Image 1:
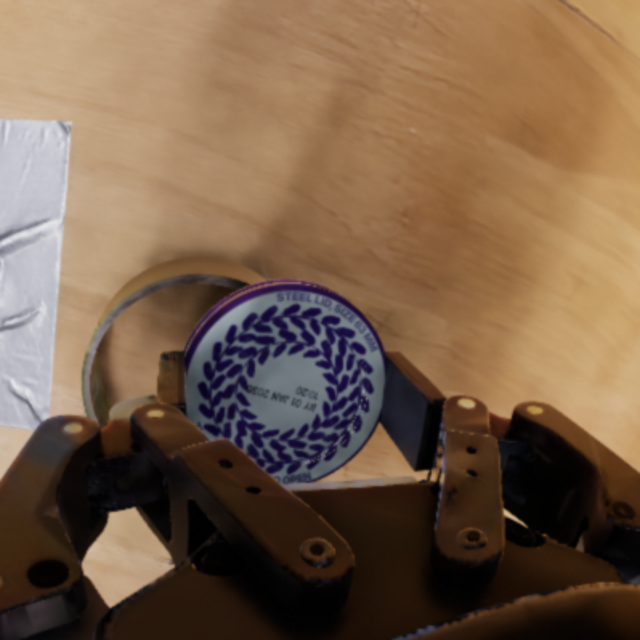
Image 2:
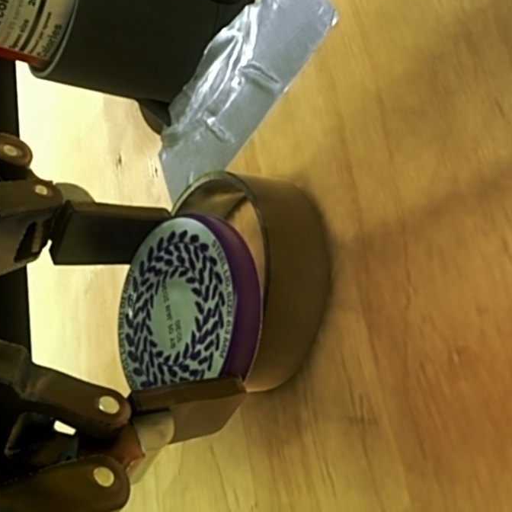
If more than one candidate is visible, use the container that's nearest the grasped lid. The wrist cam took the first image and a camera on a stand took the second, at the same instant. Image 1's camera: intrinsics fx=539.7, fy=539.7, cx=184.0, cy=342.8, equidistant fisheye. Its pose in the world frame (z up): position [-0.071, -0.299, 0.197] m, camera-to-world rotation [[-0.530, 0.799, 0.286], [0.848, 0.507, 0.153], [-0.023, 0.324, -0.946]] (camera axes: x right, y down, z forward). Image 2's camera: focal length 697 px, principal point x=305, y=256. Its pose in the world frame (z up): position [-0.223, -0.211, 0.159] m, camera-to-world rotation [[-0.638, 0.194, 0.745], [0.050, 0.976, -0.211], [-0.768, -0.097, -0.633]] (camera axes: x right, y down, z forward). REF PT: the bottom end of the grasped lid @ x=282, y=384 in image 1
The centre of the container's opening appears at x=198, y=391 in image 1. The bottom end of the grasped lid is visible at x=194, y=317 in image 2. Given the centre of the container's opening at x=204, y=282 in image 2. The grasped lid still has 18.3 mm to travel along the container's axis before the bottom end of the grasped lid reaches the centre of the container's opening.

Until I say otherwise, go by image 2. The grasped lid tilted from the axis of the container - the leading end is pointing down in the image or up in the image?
Down
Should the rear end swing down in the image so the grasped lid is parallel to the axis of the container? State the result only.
Yes
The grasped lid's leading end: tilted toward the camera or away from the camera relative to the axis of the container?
Away
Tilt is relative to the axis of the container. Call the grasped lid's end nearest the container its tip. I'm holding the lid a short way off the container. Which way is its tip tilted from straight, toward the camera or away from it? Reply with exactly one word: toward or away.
away
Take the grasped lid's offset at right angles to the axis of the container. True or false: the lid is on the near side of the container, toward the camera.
True
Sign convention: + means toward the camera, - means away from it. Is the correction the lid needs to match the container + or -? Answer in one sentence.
The correction is -.
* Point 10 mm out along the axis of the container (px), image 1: x=198, y=404
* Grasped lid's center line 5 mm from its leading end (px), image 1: x=285, y=389
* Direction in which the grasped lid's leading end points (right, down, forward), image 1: [-0.02, -0.24, 0.97]
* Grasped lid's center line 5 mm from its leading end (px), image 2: x=181, y=316
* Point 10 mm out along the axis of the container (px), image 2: x=180, y=280
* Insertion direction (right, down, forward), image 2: [0.77, 0.10, 0.63]
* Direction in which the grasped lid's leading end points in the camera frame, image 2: [0.71, 0.13, 0.70]
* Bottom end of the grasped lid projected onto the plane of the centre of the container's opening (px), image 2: x=241, y=319
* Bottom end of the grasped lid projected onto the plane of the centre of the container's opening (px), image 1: x=274, y=363
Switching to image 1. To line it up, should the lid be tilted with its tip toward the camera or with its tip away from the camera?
Tilt it 4° with its tip toward the camera.
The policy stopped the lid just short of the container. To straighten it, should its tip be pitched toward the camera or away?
Its tip should be pitched toward the camera.
